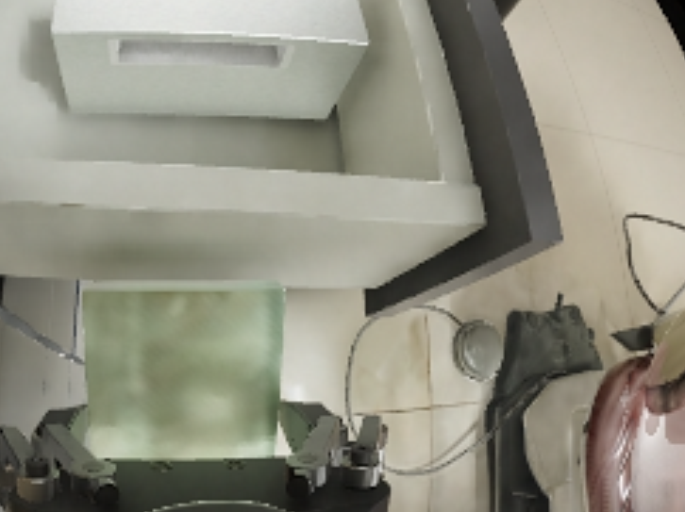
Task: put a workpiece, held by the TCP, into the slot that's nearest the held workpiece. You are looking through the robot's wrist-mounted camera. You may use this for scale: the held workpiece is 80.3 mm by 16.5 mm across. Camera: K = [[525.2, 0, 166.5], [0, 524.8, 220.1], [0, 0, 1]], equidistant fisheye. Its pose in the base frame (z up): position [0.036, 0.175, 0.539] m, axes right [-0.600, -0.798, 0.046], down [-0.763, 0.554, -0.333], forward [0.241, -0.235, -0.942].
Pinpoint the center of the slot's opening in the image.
(201, 53)
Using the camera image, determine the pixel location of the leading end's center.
(183, 285)
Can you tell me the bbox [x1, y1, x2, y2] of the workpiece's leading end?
[81, 279, 286, 289]
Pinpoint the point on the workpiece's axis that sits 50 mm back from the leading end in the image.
(183, 398)
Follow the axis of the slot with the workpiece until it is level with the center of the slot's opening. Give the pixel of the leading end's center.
(179, 53)
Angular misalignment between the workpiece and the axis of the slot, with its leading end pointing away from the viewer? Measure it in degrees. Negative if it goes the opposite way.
-26
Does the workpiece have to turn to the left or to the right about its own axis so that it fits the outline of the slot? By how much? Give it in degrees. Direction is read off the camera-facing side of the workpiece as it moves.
Right, 3 degrees
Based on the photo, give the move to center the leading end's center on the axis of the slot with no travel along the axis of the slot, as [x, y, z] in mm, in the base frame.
[-6.5, -8.8, 0.9]
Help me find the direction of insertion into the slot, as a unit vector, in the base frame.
[0.80, -0.60, 0.00]
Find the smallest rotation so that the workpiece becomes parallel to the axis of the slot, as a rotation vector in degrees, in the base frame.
[15, 21, -1]
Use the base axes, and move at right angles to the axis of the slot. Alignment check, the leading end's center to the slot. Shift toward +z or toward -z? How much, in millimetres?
Can't tell exactly from this view: probably between 5.0 mm -z and 5.0 mm +z. I'd look again from closer, or from another side.
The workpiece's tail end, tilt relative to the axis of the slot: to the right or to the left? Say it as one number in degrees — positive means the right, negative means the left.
-1
